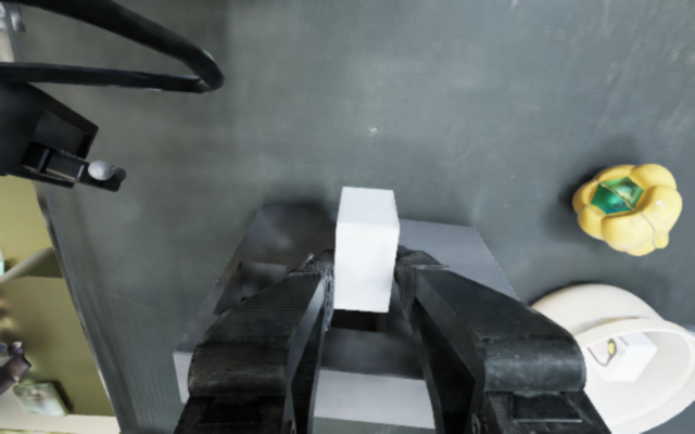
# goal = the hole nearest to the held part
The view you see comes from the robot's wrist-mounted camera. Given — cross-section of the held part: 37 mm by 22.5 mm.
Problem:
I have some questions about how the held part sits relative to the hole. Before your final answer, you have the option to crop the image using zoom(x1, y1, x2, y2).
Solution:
zoom(270, 180, 470, 380)
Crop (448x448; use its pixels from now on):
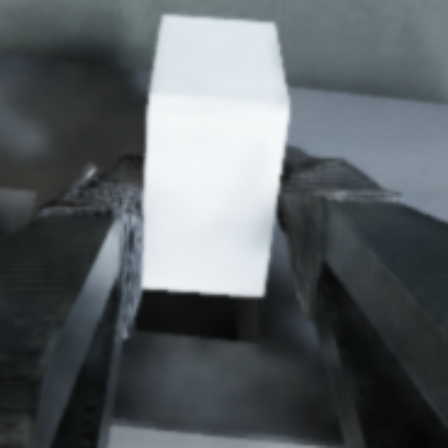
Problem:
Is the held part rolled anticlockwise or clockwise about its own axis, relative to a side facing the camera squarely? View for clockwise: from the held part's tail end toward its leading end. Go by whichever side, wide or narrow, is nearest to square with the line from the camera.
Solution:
Anticlockwise
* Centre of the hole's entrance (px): (197, 266)
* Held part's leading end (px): (202, 232)
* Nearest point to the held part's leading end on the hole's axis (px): (203, 232)
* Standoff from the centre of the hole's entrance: 8.6 mm
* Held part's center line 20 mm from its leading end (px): (210, 146)
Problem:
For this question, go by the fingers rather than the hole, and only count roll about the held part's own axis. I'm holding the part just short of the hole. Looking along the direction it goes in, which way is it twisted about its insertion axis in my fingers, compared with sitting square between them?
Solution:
Clockwise
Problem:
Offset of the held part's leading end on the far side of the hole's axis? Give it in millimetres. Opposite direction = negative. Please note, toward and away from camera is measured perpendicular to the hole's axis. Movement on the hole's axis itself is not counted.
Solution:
0.0
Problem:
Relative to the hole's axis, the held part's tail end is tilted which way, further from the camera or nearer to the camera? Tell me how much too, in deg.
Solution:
0 deg
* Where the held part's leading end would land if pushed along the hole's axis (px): (197, 266)
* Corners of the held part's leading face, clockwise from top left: (154, 177), (253, 184), (262, 302), (139, 292)
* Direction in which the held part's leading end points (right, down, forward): [-0.06, 0.89, 0.45]
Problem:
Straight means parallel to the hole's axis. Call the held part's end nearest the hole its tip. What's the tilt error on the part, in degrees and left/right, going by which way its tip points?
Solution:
3° right
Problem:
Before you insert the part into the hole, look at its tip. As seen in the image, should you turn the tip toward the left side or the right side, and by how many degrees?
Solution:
The left side, 3 degrees
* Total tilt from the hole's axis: 3 deg
